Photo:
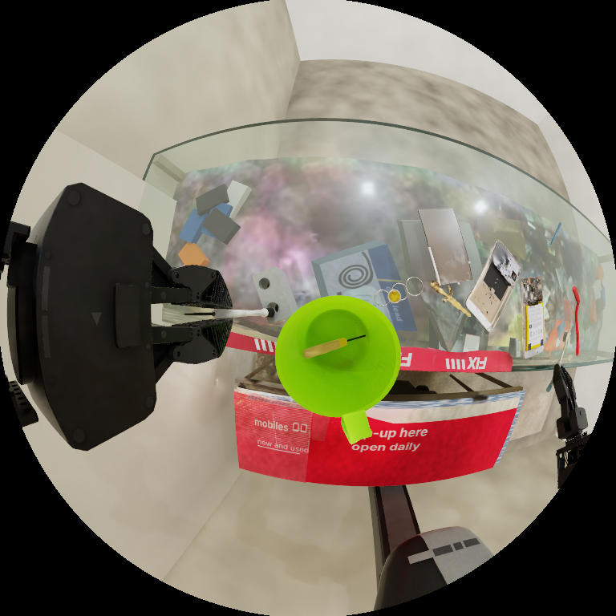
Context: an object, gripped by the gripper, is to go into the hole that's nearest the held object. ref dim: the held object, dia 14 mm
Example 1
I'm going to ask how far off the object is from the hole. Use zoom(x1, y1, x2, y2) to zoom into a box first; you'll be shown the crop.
zoom(210, 250, 310, 350)
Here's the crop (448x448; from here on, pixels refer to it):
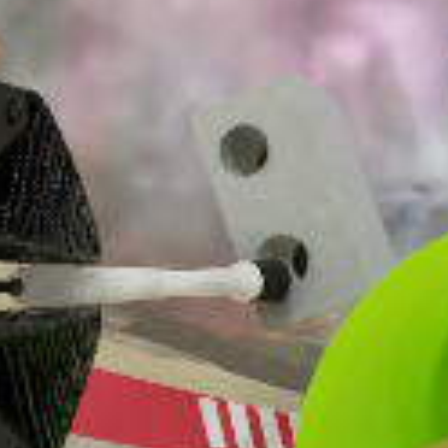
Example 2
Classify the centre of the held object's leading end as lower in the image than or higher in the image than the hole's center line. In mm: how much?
lower, 5.7 mm
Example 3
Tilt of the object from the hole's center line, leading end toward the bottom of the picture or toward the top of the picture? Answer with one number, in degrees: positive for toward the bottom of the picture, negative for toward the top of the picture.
1
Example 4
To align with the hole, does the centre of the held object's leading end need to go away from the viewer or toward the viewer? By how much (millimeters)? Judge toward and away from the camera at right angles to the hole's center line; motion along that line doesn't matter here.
toward, 2.1 mm
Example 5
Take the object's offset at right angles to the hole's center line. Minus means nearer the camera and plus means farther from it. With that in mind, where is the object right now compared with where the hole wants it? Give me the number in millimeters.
+2.1 mm
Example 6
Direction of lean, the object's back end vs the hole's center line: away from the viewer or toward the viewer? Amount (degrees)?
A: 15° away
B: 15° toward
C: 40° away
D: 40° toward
A
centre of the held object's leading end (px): [271, 281]
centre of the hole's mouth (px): [282, 260]
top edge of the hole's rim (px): [281, 233]
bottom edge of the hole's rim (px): [283, 288]
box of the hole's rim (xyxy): [256, 233, 308, 288]
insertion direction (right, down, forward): [0.14, 0.00, 0.99]
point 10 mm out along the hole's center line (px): [271, 260]
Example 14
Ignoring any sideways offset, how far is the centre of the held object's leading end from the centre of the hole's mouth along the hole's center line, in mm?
Hard to tell from this far: probably 0 to 17 mm. A closer look would settle it.
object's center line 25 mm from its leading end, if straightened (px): [241, 282]
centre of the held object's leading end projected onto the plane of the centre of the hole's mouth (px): [275, 281]
